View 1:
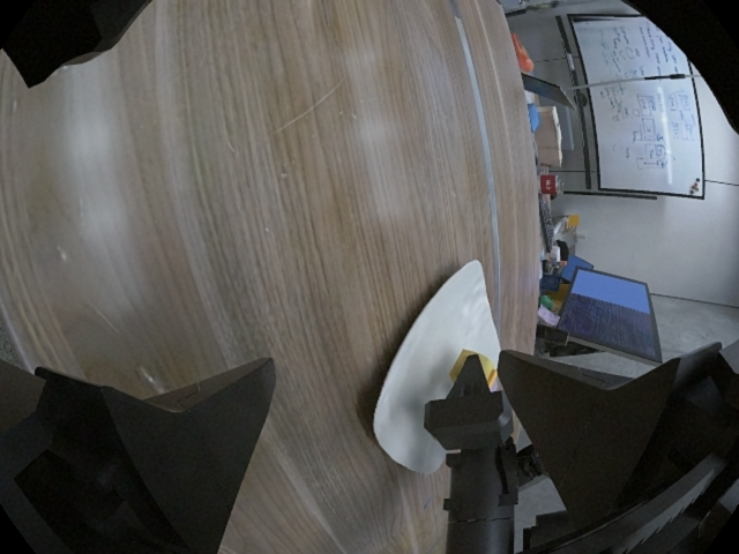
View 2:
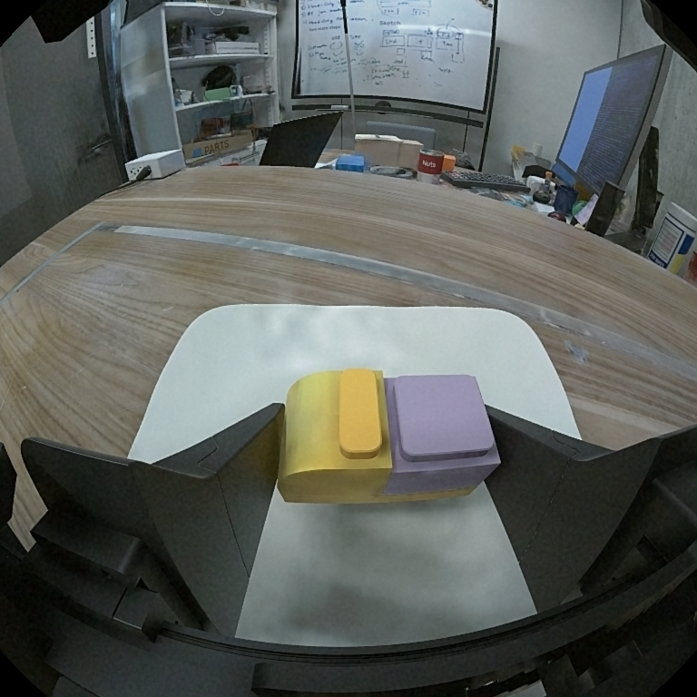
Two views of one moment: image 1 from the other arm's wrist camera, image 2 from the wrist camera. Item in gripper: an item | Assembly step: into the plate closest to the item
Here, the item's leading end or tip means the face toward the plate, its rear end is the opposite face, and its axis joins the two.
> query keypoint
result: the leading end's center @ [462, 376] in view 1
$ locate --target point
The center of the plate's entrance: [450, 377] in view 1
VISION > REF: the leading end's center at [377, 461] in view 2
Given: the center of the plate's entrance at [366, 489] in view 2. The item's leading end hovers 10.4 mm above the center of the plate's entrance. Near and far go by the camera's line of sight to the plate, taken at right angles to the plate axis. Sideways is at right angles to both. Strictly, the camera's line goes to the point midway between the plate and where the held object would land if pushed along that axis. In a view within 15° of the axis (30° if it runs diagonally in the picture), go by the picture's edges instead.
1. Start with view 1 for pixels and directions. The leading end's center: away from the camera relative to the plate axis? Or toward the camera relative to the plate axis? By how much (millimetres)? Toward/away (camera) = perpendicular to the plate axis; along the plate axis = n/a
6.2 mm away
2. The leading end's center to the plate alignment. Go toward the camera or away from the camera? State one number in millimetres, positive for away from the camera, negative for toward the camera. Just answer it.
-6.2
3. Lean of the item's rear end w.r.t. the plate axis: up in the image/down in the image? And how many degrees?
0°
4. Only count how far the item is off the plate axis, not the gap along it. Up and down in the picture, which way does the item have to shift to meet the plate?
Down
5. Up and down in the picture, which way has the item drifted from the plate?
Up
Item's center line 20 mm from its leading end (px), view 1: [478, 381]
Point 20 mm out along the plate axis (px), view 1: [466, 383]
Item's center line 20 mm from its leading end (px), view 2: [382, 435]
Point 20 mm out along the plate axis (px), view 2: [369, 471]
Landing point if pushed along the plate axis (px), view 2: [374, 471]
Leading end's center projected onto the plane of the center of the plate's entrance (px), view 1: [454, 373]
